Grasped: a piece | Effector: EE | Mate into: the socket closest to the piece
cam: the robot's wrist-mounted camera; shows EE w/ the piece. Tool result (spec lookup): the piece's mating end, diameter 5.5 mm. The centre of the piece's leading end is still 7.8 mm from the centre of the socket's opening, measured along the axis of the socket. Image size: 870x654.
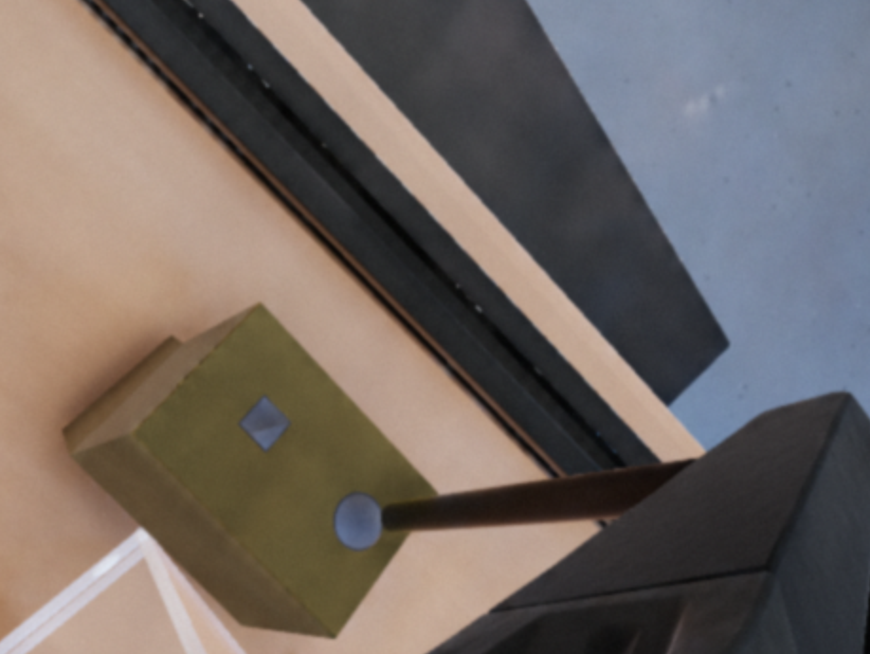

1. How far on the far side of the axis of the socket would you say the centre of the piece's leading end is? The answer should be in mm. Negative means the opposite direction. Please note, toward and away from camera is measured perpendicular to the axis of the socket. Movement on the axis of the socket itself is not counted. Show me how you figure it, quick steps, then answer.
Leading end at [389, 518], socket at [358, 521]
Gap along the axis ≈ 7.8 mm
Pushed straight in, it lands at [367, 519]
Its miss has a component of 8.6 px away from the camera
Scale that way ≈ 5.18 px/mm
Offset = 8.6 / 5.18 = 1.7 mm
Final answer: 1.7
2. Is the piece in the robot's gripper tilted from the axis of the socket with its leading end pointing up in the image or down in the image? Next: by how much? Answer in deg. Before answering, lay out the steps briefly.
Leading end at [389, 518]
50 mm back along its center line: [589, 496]
If it were straight, that would be at [587, 504]
The difference has a component of 7.2 px up in the image
At about 8.36 px/mm, that's 7.2 / 8.36 = 0.9 mm
Its rear end leans asin(0.9 / 50) = 1° that way, so its leading end points down in the image
Final answer: down, 1°
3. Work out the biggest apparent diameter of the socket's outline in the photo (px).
54 px
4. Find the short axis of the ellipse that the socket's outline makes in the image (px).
46 px
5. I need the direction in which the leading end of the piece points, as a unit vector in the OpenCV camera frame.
[-0.53, 0.30, 0.79]
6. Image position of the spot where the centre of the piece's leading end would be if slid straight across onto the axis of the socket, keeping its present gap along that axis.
[380, 519]
